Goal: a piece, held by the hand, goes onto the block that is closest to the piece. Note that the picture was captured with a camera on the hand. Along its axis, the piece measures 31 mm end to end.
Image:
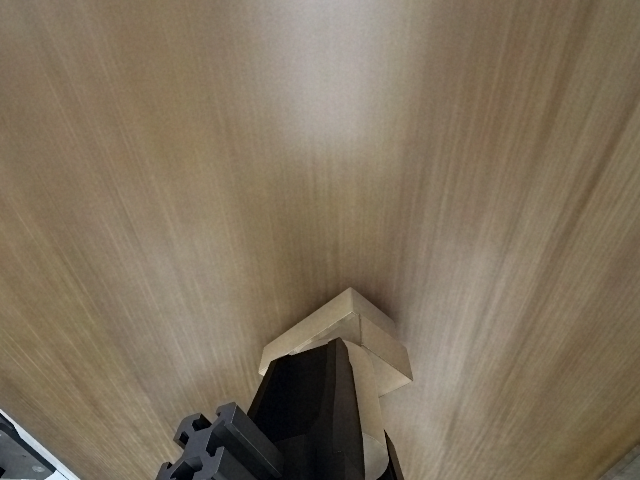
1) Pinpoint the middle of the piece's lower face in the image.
(333, 367)
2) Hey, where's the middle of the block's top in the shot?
(331, 394)
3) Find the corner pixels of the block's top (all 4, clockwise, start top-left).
(257, 406), (362, 344), (415, 381), (308, 432)
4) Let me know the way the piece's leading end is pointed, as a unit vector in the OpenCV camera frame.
[0.02, -0.45, 0.89]
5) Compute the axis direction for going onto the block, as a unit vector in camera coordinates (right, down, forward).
[0.04, -0.55, 0.83]
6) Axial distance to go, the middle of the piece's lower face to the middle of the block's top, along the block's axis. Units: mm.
2.7 mm
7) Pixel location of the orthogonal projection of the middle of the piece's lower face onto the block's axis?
(331, 401)
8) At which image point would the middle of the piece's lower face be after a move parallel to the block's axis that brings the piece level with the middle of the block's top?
(333, 361)
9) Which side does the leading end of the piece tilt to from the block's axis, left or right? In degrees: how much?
Left, 1°
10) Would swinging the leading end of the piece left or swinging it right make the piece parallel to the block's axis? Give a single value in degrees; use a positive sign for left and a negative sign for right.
-1
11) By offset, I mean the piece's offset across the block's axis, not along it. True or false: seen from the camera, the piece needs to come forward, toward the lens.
False
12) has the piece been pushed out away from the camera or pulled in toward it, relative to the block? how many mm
pulled in toward the camera, 21.9 mm
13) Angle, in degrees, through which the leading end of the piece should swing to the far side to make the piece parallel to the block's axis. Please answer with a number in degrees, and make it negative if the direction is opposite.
-7
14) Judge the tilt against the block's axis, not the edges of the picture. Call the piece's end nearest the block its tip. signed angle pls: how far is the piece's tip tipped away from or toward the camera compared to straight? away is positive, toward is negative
+7°
